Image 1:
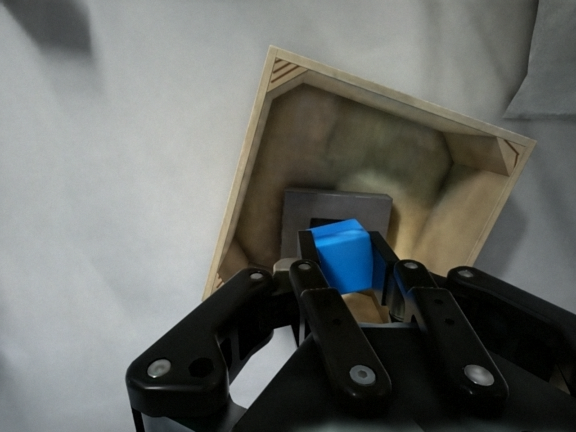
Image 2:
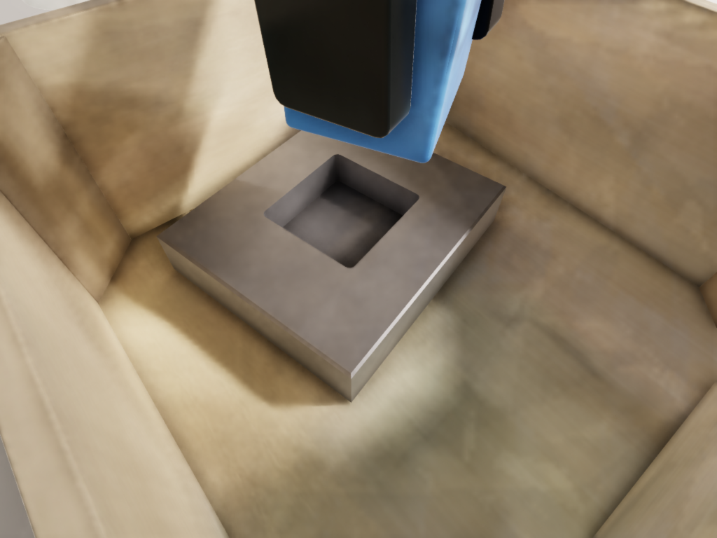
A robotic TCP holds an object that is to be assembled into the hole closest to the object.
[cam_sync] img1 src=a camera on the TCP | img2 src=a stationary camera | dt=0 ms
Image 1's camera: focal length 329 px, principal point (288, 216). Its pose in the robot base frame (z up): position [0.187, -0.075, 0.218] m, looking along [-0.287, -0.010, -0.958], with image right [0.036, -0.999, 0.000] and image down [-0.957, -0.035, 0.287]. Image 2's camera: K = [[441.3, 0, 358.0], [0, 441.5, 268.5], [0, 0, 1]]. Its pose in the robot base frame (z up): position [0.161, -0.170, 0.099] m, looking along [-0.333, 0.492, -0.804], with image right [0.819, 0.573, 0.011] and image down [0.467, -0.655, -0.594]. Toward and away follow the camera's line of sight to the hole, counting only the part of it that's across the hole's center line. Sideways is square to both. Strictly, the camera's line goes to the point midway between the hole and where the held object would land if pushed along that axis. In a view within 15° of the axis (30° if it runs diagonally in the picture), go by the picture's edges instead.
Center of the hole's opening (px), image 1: (331, 240)
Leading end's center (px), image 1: (333, 247)
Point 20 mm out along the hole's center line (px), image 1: (335, 252)
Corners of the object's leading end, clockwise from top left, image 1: (302, 229), (355, 217), (364, 264), (313, 275)
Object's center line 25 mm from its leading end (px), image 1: (342, 264)
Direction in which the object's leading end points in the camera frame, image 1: [-0.03, -0.24, 0.97]
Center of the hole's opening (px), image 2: (342, 205)
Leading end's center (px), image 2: (379, 101)
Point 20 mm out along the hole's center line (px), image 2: (341, 140)
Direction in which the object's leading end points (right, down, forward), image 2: [-0.03, 0.55, 0.83]
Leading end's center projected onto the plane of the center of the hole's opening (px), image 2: (373, 209)
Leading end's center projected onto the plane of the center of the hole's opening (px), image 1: (327, 229)
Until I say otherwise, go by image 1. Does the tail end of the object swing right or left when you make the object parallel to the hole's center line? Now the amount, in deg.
Left, 2°
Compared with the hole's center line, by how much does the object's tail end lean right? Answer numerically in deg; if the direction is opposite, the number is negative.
+2
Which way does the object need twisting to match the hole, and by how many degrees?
Clockwise, 17°
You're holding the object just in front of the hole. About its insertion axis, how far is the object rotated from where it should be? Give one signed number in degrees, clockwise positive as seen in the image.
-17°
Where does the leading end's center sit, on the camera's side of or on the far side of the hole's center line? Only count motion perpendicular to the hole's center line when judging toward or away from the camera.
Camera's side
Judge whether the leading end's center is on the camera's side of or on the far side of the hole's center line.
Camera's side
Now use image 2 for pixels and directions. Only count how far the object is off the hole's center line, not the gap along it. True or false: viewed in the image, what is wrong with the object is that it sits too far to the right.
True
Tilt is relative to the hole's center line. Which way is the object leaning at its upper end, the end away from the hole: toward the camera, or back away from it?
Toward the camera
